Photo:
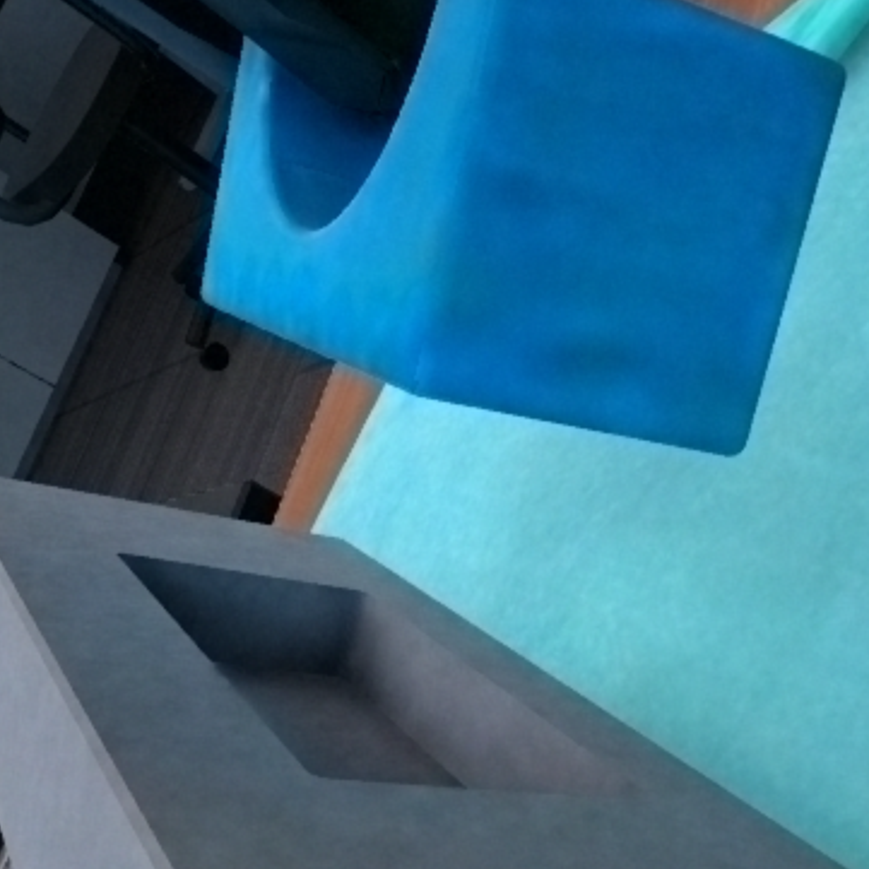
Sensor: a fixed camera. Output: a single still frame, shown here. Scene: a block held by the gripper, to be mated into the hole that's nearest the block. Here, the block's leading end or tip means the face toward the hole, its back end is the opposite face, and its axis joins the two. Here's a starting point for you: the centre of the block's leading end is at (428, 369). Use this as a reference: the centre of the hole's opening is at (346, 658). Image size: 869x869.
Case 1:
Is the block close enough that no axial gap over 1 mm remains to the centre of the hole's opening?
no
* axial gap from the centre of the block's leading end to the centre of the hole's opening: 28.5 mm

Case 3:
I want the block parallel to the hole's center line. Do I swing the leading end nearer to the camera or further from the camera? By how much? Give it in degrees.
nearer, 3°

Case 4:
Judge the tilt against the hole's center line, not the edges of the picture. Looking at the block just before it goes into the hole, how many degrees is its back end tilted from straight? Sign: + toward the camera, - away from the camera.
+3°

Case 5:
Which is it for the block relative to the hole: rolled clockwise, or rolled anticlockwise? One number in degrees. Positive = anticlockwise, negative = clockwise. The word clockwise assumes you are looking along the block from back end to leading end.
-2

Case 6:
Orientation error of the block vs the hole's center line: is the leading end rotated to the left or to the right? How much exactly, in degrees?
right, 2°
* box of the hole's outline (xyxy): [114, 551, 659, 801]
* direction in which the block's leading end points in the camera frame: [-0.23, 0.95, 0.23]

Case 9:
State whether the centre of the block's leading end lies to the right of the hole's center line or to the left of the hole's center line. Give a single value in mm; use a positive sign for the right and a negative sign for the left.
0.6

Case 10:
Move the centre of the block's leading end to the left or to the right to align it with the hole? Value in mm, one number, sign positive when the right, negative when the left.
-0.6
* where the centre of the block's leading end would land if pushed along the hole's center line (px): (352, 660)
